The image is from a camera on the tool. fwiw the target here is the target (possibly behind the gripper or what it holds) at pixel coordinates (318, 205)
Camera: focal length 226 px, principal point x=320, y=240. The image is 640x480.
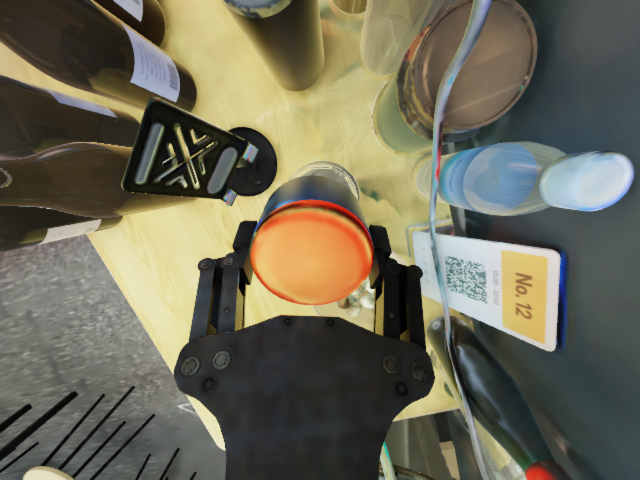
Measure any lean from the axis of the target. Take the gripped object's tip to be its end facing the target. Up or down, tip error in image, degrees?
Up 15°
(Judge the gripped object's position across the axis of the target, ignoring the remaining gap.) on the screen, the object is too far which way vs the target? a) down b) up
a
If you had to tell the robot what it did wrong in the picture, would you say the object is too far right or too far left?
I'd say it's too far left.
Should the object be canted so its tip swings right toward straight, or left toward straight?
Right
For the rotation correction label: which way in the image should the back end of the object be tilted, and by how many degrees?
Left, 5°
